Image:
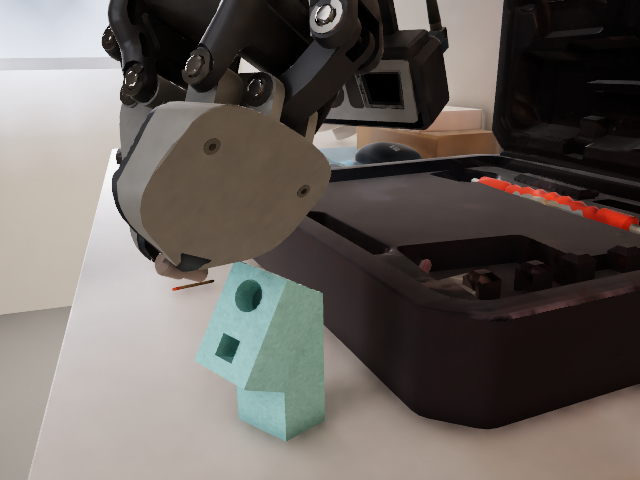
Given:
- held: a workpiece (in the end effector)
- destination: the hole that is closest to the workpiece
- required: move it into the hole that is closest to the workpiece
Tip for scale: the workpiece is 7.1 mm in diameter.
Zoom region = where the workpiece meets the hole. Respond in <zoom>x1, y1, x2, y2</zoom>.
<zoom>150, 210, 320, 380</zoom>
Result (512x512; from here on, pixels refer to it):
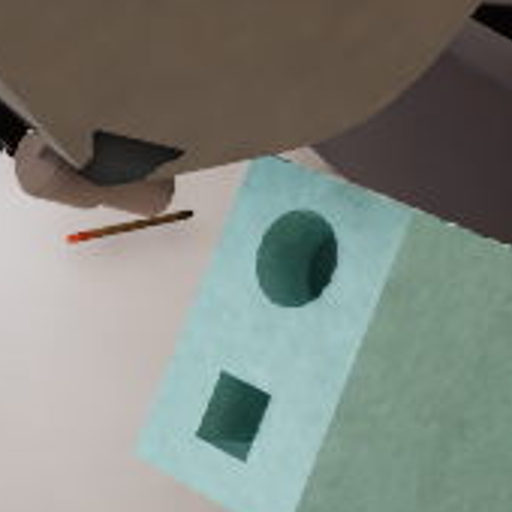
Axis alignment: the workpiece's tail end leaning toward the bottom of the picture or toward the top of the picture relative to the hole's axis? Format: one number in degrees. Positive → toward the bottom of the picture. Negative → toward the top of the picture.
1.6
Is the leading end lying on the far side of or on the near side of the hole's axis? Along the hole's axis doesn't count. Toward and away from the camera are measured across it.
Far side
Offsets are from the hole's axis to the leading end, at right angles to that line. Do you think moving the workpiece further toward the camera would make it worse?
No
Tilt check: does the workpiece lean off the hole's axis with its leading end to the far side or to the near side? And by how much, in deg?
Near side, 0.9°
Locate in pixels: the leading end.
(158, 189)
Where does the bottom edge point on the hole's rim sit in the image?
(280, 307)
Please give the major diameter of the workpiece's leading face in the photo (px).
59 px
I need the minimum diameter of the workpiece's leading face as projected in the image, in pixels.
42 px
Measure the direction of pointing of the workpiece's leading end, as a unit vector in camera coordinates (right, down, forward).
[0.51, 0.23, 0.83]
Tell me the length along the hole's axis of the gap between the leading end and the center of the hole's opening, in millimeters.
21.3 mm
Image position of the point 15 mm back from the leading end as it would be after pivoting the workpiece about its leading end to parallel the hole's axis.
(49, 156)
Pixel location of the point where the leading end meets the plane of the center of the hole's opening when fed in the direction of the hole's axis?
(287, 230)
